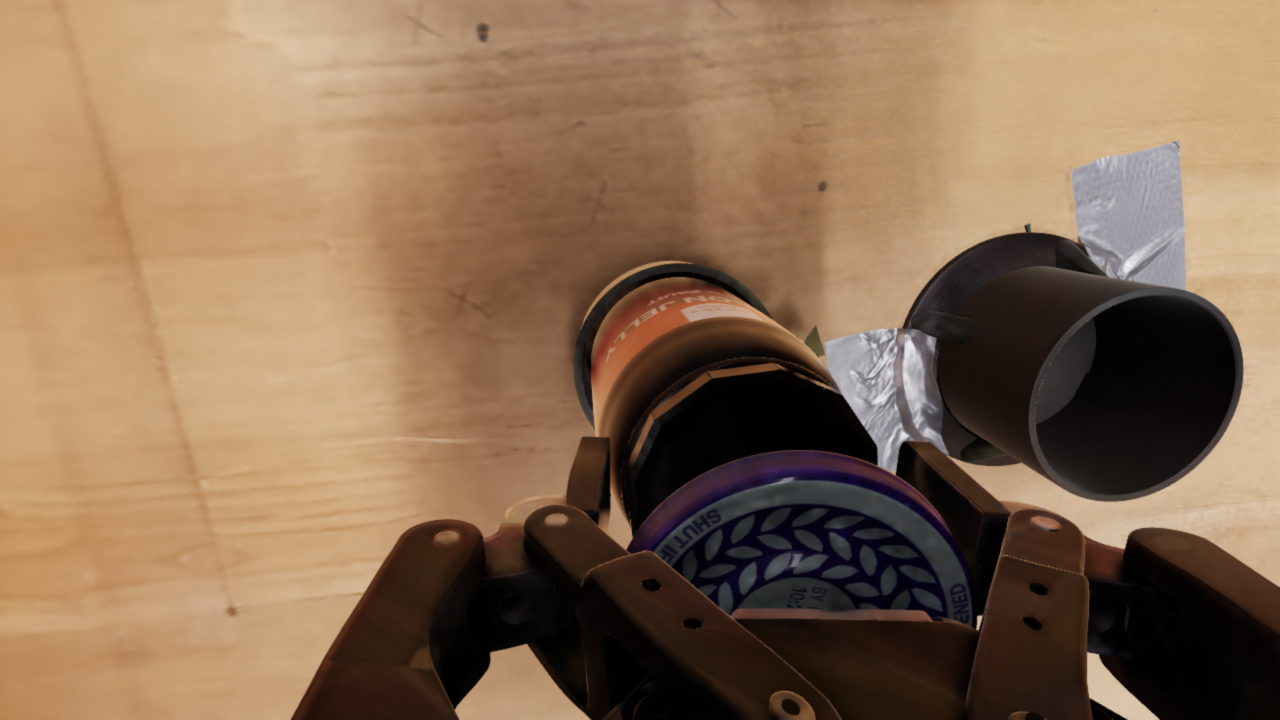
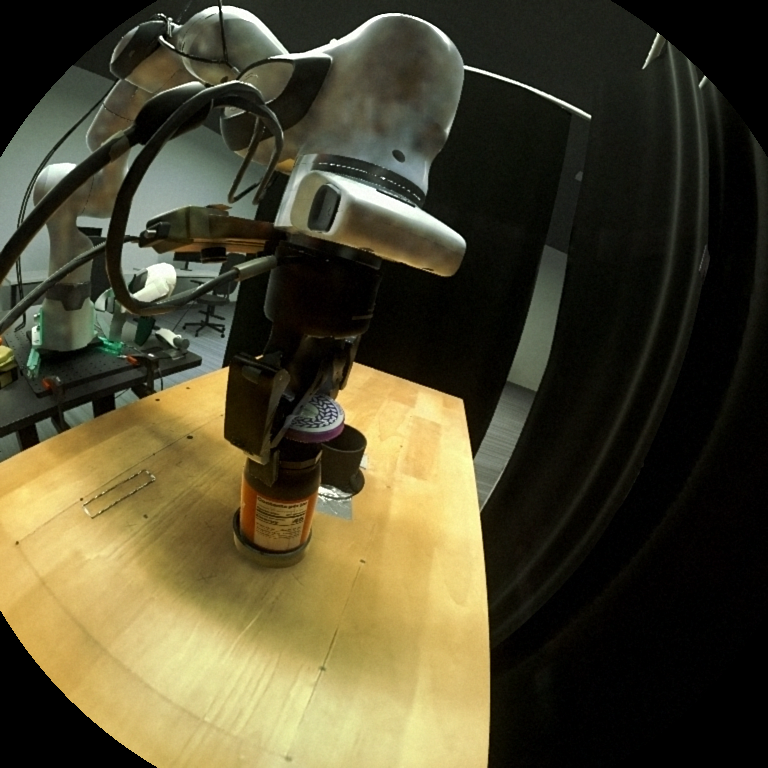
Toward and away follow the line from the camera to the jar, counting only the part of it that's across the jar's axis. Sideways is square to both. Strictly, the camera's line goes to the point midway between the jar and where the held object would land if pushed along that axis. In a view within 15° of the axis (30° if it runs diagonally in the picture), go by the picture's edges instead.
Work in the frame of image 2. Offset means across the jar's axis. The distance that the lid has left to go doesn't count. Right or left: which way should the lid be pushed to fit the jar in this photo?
It should be pushed to the left.
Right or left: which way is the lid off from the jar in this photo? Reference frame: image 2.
It's off to the right.
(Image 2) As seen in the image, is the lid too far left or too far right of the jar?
Too far right
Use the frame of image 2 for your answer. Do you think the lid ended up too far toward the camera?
Yes
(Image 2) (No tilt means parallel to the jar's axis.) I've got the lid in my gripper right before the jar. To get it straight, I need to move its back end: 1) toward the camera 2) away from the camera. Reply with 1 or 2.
2
